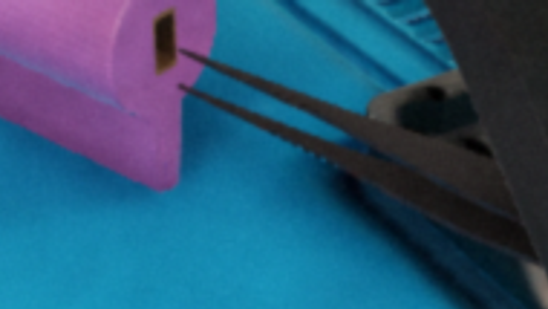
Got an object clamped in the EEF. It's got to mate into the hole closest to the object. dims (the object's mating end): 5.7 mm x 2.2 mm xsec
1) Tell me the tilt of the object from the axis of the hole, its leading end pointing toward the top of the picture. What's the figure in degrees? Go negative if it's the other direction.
-1

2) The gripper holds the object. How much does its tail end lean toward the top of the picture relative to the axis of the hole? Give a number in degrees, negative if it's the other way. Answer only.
1

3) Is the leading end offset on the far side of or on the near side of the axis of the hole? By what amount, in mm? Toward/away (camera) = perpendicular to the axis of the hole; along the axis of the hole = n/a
far side, 1 mm

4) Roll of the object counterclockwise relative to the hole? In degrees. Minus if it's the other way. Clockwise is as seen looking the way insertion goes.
-8

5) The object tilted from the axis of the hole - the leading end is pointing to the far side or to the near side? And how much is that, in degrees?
far side, 1°

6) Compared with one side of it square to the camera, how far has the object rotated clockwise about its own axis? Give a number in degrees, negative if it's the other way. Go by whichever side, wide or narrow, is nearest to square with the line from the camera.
-31

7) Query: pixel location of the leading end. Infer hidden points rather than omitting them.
(179, 68)

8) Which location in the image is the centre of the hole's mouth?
(165, 41)

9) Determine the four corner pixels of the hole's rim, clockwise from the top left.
(154, 22), (173, 11), (175, 60), (157, 71)

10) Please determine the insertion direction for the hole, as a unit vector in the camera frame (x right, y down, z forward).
[-0.78, -0.42, 0.47]

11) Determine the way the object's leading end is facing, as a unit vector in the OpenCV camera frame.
[-0.77, -0.41, 0.49]

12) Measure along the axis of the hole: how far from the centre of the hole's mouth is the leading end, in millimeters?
2 mm

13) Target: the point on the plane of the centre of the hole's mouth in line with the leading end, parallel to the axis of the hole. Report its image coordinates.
(164, 61)
